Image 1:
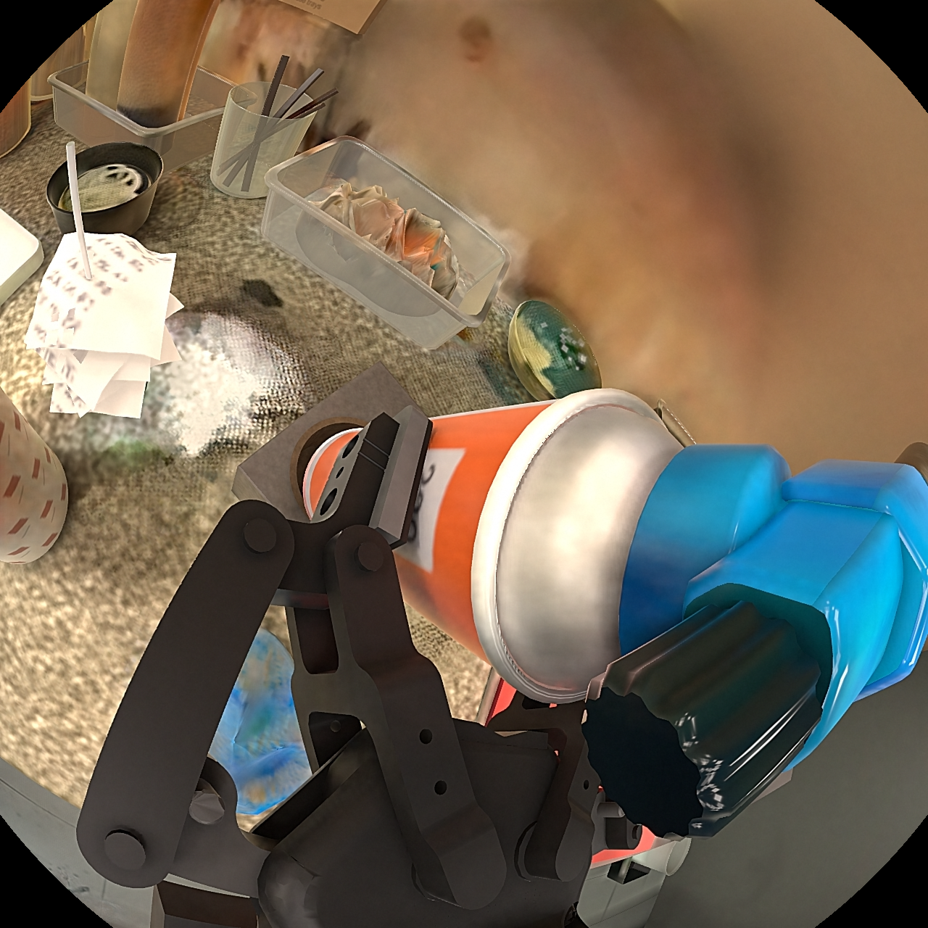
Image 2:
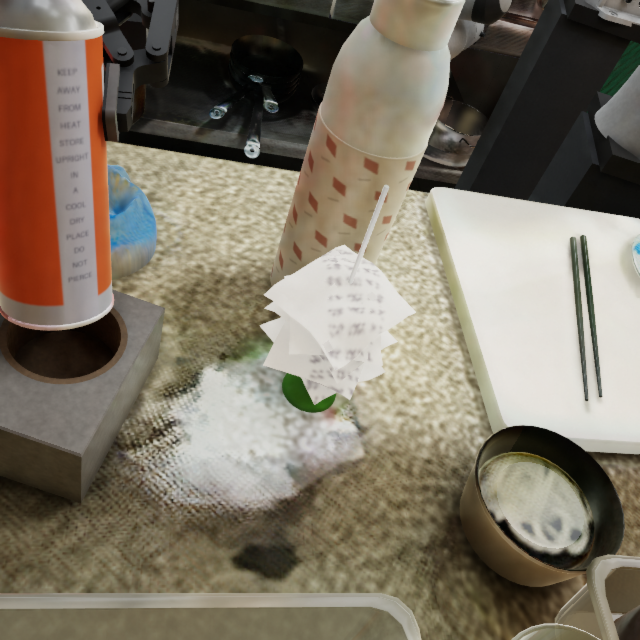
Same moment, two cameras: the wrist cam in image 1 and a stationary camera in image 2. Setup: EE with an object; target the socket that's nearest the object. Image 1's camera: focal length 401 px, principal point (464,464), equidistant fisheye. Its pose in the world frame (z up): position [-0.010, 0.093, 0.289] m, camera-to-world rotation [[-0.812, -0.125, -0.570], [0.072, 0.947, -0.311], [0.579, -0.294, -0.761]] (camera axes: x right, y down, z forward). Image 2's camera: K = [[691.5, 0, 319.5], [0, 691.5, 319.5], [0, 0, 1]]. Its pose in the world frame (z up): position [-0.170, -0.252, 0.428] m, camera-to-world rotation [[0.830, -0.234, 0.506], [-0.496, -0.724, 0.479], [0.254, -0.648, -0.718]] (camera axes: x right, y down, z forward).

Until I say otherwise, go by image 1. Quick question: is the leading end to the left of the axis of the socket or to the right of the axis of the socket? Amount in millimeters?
1 mm right
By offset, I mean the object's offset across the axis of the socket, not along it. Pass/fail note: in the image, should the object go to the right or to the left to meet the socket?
To the left
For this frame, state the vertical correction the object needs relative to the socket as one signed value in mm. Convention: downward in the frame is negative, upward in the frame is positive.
+12 mm
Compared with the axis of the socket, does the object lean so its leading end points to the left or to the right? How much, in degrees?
1 deg right
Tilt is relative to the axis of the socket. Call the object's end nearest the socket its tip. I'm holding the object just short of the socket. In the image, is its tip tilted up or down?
Up
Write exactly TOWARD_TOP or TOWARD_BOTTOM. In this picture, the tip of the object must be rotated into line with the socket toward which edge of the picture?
TOWARD_BOTTOM
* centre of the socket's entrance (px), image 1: (351,475)
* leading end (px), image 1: (362,489)
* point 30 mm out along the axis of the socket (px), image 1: (371,460)
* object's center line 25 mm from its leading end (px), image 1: (377,493)
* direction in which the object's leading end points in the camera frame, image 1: [-0.53, -0.03, 0.85]
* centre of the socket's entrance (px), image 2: (65,334)
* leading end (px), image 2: (57,303)
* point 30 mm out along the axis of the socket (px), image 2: (64,302)
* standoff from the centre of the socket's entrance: 16 mm
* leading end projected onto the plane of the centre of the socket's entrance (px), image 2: (58,320)
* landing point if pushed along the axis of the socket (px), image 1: (352,496)
